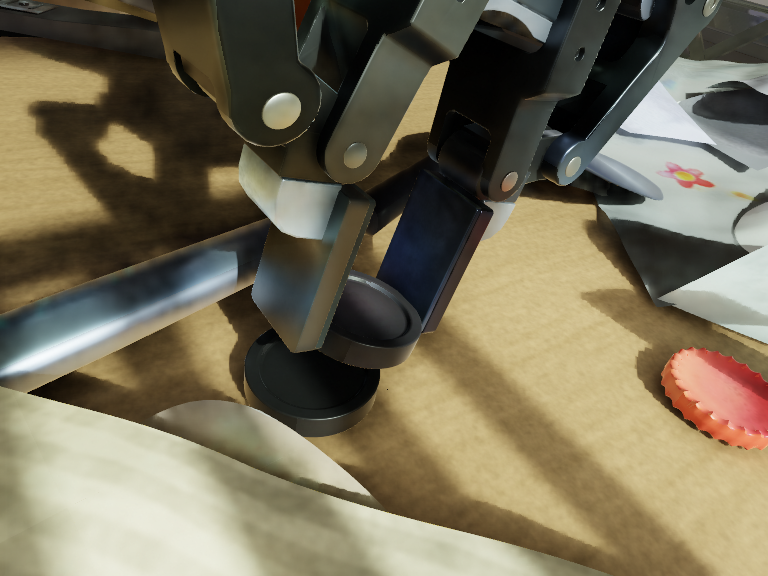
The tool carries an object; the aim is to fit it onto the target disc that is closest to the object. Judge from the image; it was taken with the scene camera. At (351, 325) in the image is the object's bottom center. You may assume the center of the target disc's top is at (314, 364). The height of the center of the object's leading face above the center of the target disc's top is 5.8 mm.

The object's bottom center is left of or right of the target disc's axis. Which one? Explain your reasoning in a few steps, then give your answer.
Bottom at (351, 325), target disc at (314, 364)
Gap along the axis ≈ 5.8 mm
Pushed straight on, it lands at (348, 341)
Its miss has a component of 30.8 px right
Scale that way ≈ 4.11 px/mm
Offset = 30.8 / 4.11 = 7.5 mm
Answer: Right
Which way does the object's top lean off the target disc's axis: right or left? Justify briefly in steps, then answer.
Bottom at (351, 325)
10 mm back along its center line: (366, 292)
If it were straight, that would be at (357, 293)
The difference has a component of 8.4 px right
At about 4.25 px/mm, that's 8.4 / 4.25 = 2.0 mm
Its top leans asin(2.0 / 10) = 12° that way, so its bottom points left
Answer: Right
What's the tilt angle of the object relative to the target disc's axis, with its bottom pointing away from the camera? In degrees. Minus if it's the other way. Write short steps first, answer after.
Bottom at (351, 325)
10 mm back along its center line: (366, 292)
If it were straight, that would be at (357, 293)
The difference has a component of 3.8 px away from the camera
At about 2.64 px/mm, that's 3.8 / 2.64 = 1.4 mm
Its top leans asin(1.4 / 10) = 8° that way, so its bottom points towards the camera
Answer: -8
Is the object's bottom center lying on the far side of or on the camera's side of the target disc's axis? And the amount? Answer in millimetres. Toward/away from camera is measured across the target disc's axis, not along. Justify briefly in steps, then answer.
Bottom at (351, 325), target disc at (314, 364)
Gap along the axis ≈ 5.8 mm
Pushed straight on, it lands at (348, 341)
Its miss has a component of 27.4 px away from the camera
Scale that way ≈ 2.93 px/mm
Offset = 27.4 / 2.93 = 9.4 mm
Answer: 9.4 mm to the far side
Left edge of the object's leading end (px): (289, 304)
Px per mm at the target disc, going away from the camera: 3.1
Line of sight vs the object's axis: 58°
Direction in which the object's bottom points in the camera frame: [-0.37, 0.81, 0.46]
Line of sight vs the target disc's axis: 43°
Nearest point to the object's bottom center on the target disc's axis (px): (316, 347)
